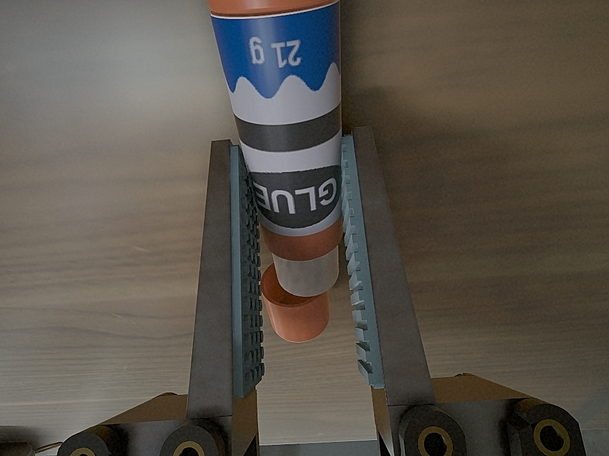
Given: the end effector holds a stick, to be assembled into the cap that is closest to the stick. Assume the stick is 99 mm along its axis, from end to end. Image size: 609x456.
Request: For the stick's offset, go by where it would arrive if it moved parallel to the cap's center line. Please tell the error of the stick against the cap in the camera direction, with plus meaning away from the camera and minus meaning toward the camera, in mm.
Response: -2.5 mm
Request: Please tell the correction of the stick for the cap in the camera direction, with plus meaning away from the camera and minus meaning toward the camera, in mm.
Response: +2.5 mm
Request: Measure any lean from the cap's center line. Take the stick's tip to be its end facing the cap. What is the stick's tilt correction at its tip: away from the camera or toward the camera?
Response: The tip needs 2° toward the camera.
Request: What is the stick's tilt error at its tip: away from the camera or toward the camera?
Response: The tip is off by 2° away from the camera.
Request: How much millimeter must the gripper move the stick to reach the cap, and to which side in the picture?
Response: 5.8 mm to the left
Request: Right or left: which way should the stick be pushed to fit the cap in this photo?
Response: It should be pushed to the left.
